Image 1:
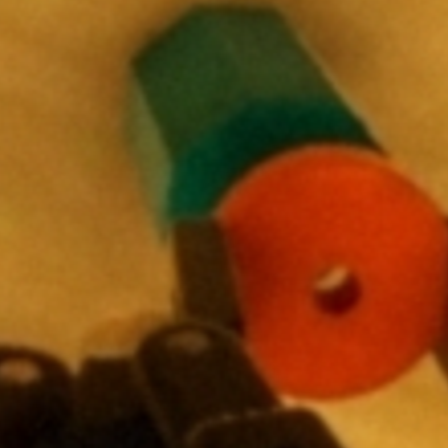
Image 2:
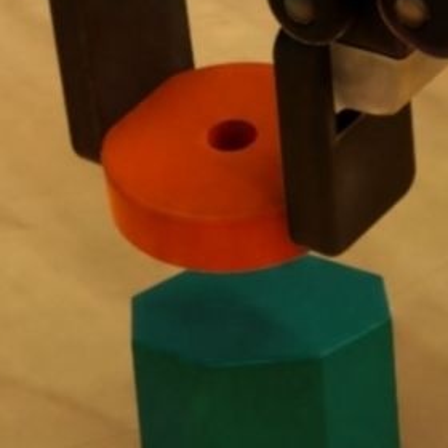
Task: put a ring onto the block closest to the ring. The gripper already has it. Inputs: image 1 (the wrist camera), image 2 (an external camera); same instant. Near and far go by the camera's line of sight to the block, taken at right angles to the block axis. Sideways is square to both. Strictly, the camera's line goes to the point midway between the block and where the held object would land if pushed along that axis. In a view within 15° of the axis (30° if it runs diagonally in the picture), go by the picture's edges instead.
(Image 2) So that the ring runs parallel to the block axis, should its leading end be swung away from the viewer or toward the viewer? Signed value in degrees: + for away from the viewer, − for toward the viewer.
-16
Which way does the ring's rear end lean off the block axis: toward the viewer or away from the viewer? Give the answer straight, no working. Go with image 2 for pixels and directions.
Toward
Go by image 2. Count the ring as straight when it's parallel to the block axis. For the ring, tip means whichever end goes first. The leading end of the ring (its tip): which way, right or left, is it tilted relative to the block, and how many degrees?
Right, 2°
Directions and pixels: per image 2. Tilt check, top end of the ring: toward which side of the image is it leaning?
Left
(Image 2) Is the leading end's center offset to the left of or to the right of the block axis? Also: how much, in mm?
2 mm left
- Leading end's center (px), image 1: (323, 263)
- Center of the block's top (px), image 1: (278, 204)
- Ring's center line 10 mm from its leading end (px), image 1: (336, 289)
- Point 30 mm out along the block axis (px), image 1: (337, 318)
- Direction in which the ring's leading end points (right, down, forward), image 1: [-0.03, -0.33, 0.94]
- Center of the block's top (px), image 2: (259, 305)
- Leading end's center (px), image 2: (238, 192)
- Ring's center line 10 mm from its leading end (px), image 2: (230, 136)
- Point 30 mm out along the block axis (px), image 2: (244, 112)
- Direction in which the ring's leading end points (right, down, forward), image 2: [0.13, 0.78, 0.61]
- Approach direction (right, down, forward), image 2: [0.09, 0.92, 0.38]
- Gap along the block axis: 18 mm
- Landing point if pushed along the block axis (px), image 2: (247, 305)
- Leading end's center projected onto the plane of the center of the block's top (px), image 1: (289, 200)
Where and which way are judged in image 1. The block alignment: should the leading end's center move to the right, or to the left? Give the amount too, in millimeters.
2 mm left
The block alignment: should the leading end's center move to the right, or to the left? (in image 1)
Left
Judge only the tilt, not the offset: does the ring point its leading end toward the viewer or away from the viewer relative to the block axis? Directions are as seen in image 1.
Away
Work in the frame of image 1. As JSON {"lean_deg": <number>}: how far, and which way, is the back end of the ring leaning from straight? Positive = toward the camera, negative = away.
{"lean_deg": 16}
